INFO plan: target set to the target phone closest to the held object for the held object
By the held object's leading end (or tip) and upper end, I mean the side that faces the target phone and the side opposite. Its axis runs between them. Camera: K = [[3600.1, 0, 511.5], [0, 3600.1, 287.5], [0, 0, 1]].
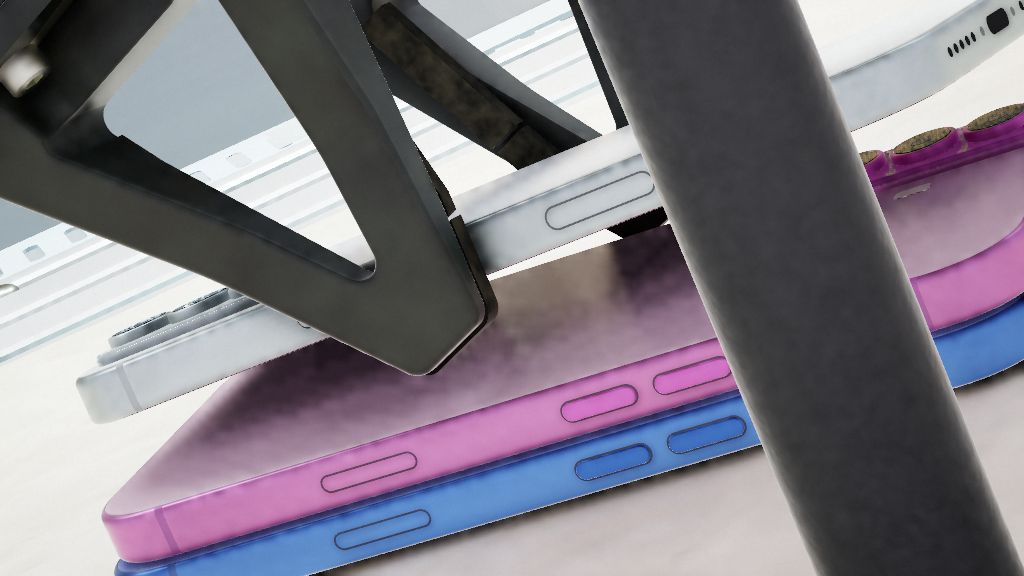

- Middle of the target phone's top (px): [585, 308]
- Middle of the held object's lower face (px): [568, 222]
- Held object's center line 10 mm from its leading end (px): [541, 160]
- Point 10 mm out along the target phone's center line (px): [559, 247]
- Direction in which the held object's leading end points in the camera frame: [0.40, 0.91, 0.08]
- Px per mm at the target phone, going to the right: 6.8
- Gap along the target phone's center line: 11.7 mm
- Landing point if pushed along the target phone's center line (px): [598, 293]
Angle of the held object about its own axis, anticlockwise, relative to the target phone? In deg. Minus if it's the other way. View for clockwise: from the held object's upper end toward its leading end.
-5.6
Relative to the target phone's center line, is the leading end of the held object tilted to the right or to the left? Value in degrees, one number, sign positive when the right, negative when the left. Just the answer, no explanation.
0.9
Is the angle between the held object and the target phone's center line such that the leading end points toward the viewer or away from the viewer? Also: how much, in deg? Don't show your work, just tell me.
Toward, 8.3°
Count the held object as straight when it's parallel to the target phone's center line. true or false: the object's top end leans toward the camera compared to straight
false
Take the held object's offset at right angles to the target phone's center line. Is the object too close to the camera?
No.
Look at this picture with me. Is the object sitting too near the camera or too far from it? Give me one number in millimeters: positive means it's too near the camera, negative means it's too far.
-5.2 mm
